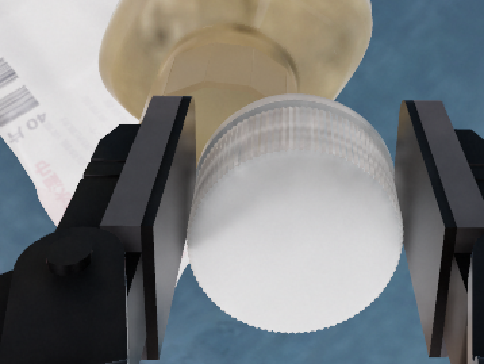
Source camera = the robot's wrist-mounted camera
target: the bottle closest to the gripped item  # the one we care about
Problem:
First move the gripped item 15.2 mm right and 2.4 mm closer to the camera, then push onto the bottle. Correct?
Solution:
No. That move goes the wrong way. Swing the gripped item's tail end 7.7° farther from the camera, pivoting on its leading end. Move the gripped item 15.2 mm left and 2.4 mm closer to the camera. Then slide it straight on.
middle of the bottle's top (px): [218, 152]
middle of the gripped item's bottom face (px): [295, 184]
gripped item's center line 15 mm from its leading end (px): [295, 232]
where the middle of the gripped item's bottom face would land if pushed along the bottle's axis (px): [295, 167]
